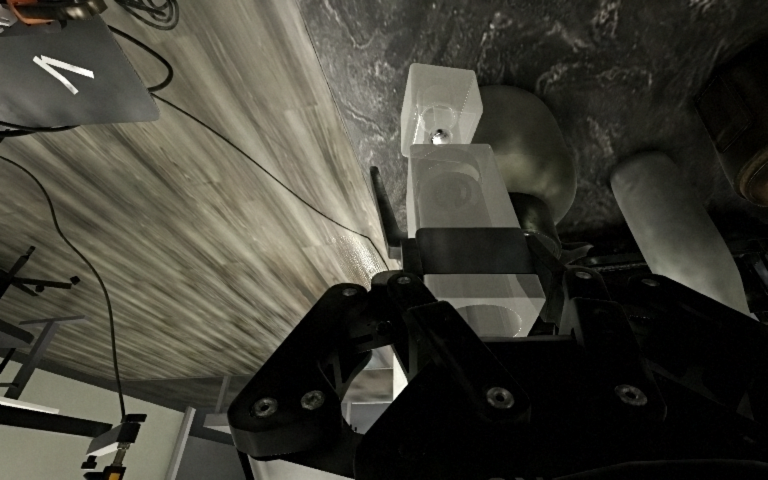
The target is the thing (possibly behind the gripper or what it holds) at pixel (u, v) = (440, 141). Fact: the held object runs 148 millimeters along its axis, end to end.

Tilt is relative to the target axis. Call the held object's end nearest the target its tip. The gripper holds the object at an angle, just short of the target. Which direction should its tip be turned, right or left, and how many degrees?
Right, 3 degrees
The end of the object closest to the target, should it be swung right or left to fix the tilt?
It should be swung right.
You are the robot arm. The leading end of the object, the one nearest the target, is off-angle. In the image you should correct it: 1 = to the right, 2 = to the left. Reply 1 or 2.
1
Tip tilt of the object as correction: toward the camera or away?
As correction, the tip should be tilted 7° toward the camera.
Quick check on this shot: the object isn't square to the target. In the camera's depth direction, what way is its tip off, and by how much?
Away from the camera, 7°
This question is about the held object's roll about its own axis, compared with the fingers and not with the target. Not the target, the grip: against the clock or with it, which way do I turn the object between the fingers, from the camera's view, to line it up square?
against
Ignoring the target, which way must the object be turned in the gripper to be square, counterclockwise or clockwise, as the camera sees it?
It must be turned counterclockwise in the gripper.
